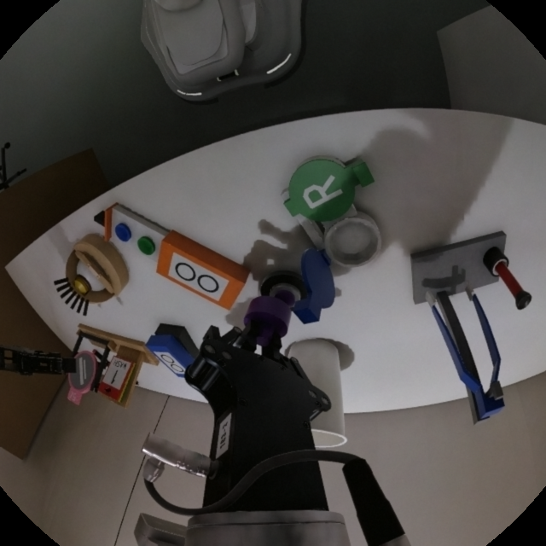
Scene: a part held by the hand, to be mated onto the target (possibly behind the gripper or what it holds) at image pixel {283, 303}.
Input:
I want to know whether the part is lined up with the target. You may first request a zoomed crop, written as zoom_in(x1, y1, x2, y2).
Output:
zoom_in(210, 260, 310, 360)
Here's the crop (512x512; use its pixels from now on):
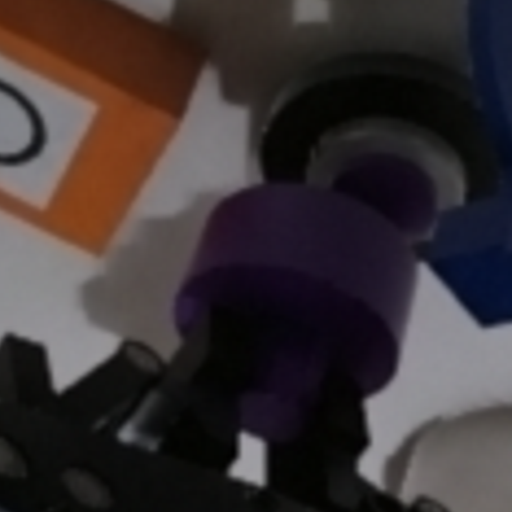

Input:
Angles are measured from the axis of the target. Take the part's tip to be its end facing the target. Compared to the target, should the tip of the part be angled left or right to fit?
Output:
Left.

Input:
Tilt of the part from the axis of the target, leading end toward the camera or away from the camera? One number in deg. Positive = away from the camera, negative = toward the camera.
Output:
-3

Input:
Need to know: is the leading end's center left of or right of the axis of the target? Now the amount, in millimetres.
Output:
10 mm left

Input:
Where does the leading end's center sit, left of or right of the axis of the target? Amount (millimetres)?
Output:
10 mm left
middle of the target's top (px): x=377, y=223
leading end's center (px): x=310, y=259
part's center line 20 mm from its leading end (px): x=281, y=351
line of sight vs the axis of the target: 46 degrees
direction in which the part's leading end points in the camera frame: [0.22, -0.64, 0.73]
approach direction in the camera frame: [0.17, -0.62, 0.77]
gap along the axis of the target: 11 mm
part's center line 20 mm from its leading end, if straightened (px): x=287, y=349
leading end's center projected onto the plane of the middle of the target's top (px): x=320, y=215
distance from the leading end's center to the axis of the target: 10 mm
